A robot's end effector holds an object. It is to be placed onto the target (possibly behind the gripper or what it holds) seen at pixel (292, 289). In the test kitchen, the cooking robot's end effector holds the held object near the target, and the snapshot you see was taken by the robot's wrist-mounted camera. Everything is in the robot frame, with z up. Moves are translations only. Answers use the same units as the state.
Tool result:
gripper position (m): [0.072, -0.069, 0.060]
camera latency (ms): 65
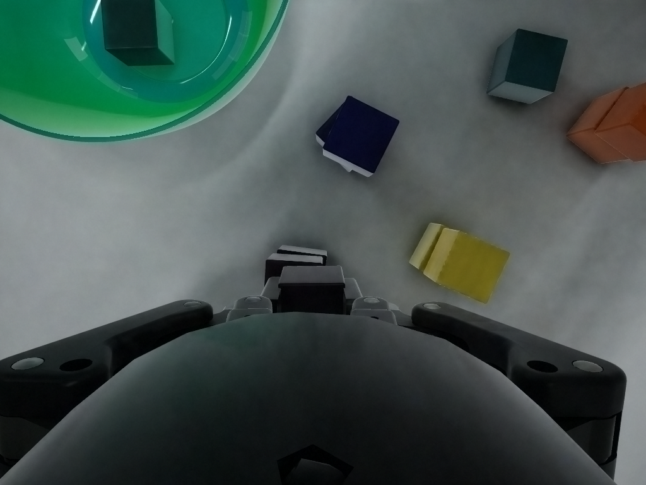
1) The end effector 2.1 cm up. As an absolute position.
[0.072, -0.069, 0.081]
